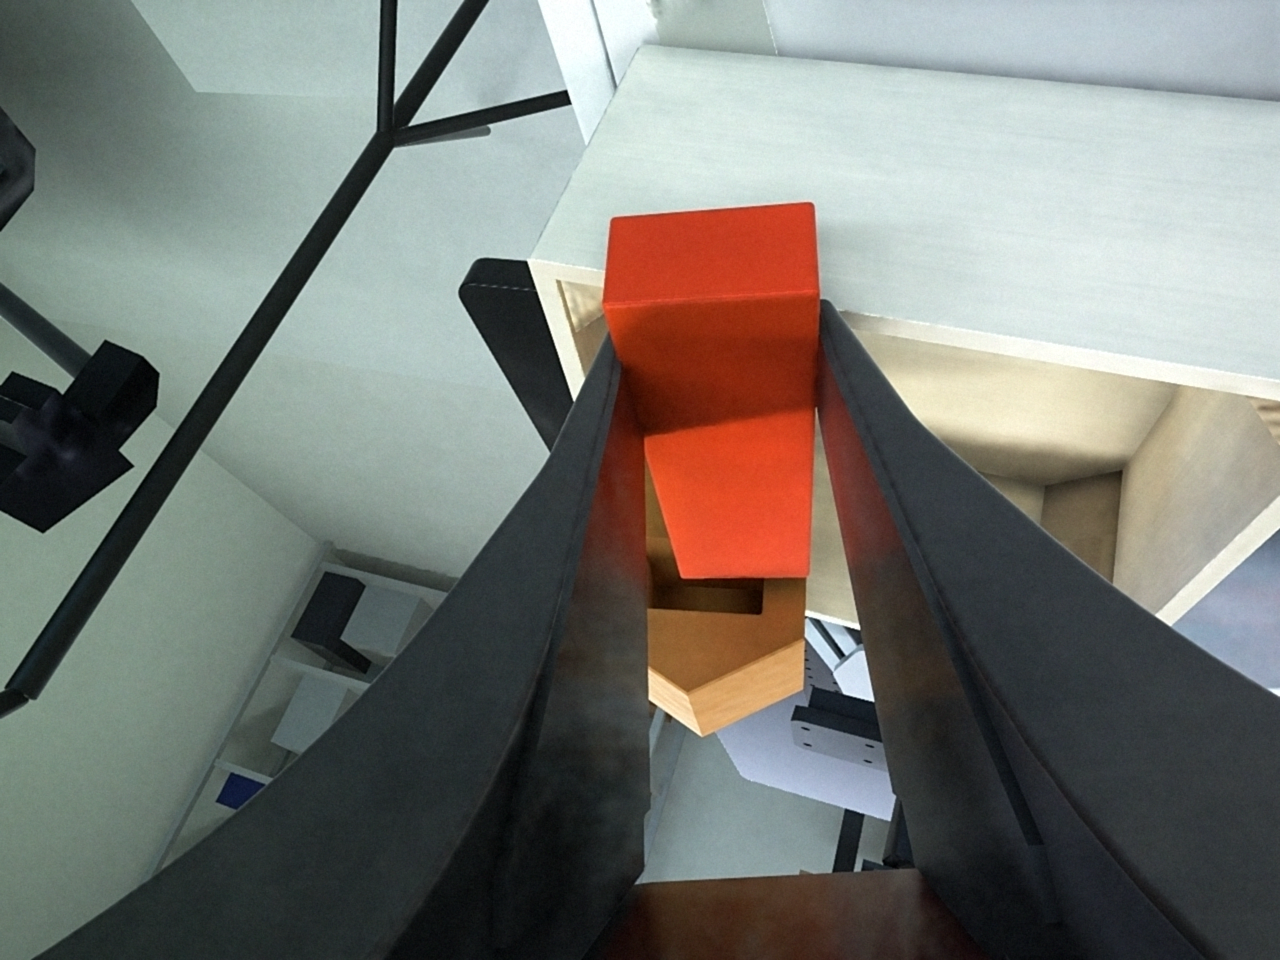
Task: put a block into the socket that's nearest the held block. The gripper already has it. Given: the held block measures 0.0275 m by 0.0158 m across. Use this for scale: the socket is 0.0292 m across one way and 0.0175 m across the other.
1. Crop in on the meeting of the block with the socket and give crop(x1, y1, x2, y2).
crop(330, 110, 890, 670)
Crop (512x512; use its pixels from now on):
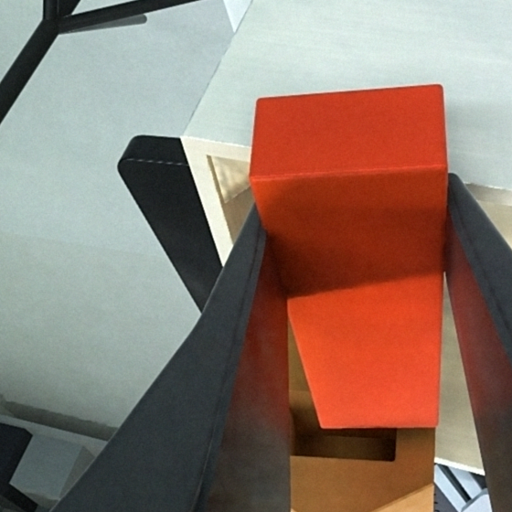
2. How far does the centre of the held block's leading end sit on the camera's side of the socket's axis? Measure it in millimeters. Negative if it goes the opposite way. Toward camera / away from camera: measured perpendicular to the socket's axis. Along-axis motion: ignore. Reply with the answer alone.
-2
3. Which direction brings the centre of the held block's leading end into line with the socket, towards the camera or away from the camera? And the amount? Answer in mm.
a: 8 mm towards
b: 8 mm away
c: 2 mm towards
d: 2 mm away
c
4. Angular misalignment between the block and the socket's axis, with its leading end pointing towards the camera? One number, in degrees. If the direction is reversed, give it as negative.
-1
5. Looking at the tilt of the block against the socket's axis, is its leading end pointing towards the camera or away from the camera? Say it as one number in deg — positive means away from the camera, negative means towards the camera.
1
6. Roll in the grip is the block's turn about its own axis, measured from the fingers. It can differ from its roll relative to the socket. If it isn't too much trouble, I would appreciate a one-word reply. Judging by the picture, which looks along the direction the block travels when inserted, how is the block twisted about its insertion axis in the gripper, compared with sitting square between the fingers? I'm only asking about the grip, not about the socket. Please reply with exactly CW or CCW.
CW
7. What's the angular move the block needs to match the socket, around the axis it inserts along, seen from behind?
4 degrees clockwise
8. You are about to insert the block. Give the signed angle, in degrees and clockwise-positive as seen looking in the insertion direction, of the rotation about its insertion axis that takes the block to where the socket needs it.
+4°
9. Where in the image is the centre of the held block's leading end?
(378,398)
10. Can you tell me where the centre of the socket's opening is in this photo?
(337,424)
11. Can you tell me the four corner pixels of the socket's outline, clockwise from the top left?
(282,390), (398,395), (395,461), (274,454)
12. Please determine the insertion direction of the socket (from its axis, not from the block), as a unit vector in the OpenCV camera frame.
[0.15, 0.50, 0.85]
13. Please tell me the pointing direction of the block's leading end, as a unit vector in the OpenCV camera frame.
[0.15, 0.48, 0.86]
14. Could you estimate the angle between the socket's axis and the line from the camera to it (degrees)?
25°
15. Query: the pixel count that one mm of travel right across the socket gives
4.1
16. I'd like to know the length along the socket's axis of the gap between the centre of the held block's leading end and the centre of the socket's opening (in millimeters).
6 mm
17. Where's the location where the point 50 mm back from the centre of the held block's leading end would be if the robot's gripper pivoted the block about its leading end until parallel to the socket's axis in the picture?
(365,280)
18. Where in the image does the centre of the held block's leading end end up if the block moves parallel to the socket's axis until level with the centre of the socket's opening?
(379,408)
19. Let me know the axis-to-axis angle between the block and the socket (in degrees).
1°
